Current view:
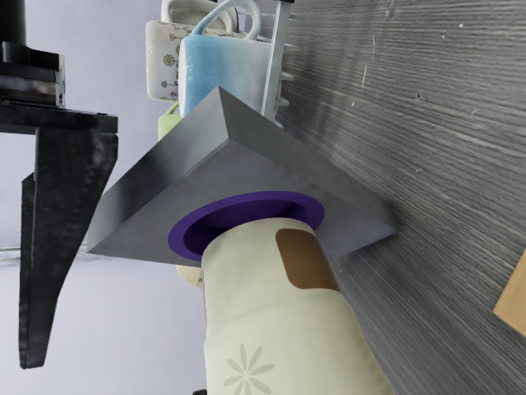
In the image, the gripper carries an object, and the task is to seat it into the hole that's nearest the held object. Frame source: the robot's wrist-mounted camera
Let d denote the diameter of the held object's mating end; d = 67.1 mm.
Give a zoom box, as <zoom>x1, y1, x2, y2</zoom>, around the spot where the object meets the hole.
<zoom>110, 115, 390, 395</zoom>
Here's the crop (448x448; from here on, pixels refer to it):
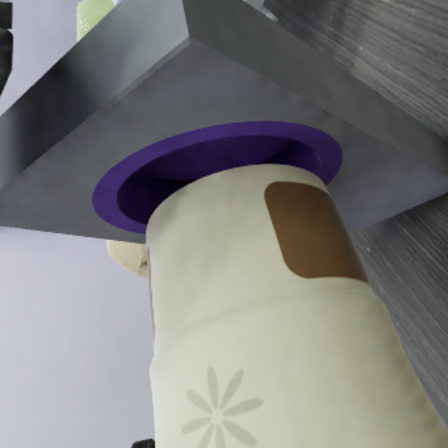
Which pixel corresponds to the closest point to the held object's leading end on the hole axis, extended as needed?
(225, 208)
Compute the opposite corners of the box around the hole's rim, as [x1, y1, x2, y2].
[116, 135, 320, 228]
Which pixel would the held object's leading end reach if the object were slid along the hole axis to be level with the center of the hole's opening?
(234, 193)
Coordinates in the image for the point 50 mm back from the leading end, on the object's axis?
(274, 361)
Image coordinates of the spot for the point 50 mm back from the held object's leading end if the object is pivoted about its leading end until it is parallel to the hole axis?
(271, 366)
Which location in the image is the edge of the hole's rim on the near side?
(210, 140)
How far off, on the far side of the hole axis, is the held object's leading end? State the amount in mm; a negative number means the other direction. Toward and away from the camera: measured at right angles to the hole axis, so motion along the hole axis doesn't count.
6.8
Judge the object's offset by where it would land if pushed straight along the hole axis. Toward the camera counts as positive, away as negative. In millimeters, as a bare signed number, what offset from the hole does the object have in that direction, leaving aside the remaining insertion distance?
-6.8
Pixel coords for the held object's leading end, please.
(239, 213)
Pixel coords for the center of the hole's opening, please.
(221, 188)
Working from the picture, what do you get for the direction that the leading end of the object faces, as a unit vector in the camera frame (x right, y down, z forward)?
[-0.21, -0.77, 0.60]
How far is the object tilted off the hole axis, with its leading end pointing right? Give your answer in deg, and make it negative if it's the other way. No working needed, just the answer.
-1
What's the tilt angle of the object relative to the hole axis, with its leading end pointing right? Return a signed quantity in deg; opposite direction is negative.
-1
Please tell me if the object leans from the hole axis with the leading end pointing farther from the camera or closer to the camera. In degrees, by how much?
Farther, 8 deg
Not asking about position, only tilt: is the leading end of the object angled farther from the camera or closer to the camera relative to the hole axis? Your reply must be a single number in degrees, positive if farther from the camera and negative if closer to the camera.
8
